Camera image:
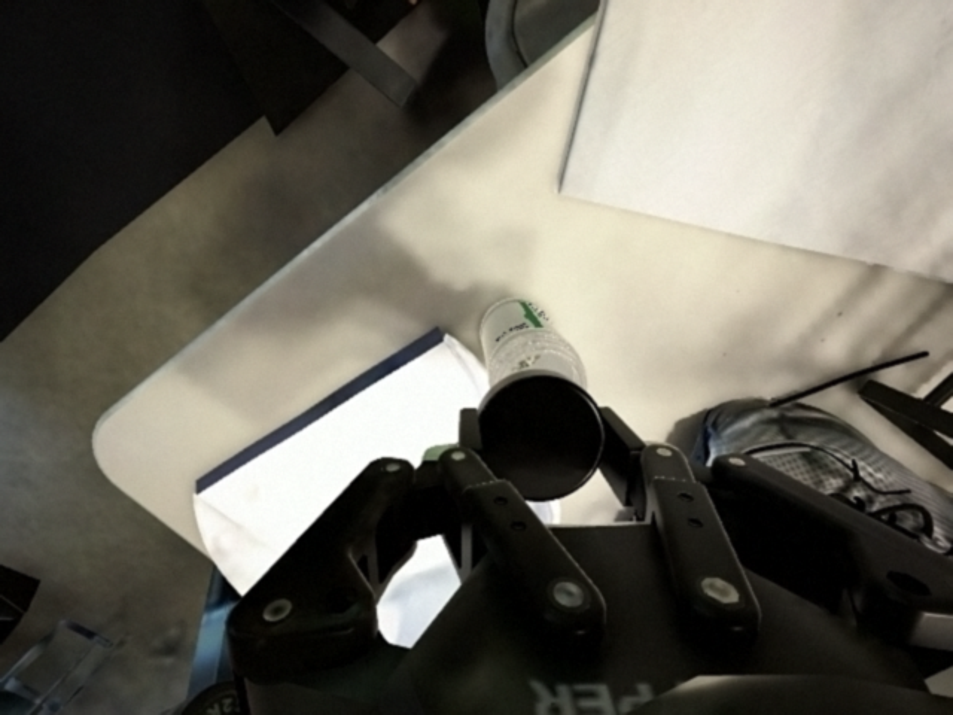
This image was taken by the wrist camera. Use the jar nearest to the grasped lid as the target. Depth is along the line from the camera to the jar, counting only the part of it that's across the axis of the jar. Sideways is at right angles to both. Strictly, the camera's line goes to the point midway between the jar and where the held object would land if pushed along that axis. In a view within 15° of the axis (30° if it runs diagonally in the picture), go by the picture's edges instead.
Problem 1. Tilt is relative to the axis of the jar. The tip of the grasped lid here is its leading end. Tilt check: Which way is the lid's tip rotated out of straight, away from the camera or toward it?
The tip is rotated 11° away from the camera.
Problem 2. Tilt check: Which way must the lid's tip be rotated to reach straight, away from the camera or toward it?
The tip must be rotated 11° toward the camera.
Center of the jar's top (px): (542, 392)
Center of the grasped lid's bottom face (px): (535, 429)
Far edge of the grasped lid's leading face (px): (557, 482)
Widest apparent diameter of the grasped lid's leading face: 124 px
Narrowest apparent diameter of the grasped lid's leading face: 118 px
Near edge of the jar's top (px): (526, 352)
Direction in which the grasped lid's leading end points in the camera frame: [-0.02, -0.16, 0.99]
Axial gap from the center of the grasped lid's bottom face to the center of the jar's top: 28.2 mm
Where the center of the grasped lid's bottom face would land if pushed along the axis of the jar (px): (524, 398)
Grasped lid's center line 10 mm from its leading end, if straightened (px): (540, 442)
